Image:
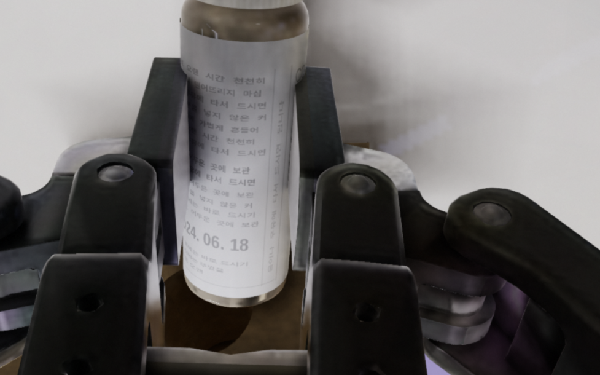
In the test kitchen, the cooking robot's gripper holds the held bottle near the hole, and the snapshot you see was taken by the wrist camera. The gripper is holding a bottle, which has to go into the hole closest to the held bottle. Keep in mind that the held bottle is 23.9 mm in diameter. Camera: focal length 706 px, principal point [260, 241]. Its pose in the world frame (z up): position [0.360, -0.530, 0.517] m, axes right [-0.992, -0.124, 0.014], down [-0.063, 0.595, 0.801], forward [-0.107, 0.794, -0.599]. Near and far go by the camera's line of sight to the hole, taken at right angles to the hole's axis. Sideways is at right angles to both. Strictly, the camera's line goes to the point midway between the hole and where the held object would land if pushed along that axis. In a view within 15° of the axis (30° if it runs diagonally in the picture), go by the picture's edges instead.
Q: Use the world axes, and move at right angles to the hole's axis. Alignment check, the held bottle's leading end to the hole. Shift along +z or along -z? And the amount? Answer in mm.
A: 3.6 mm +z
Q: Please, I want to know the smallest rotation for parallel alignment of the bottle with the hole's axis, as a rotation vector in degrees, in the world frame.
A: [-19, -6, 12]
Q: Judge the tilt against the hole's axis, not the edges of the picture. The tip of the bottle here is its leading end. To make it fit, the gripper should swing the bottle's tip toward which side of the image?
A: Right
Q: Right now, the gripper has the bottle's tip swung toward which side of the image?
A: Left
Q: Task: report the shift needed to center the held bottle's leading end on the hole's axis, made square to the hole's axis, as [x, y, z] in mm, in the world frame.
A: [9.2, 2.8, 3.6]
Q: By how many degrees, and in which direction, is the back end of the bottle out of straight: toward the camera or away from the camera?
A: 15°, away from the camera
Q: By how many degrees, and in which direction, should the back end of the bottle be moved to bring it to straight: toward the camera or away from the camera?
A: 15°, toward the camera
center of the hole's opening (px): [199, 308]
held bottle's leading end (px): [235, 279]
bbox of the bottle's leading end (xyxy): [184, 250, 285, 311]
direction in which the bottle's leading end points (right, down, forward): [-0.05, 0.83, 0.55]
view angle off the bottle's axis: 54°
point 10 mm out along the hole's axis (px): [189, 285]
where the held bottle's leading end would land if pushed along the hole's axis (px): [239, 291]
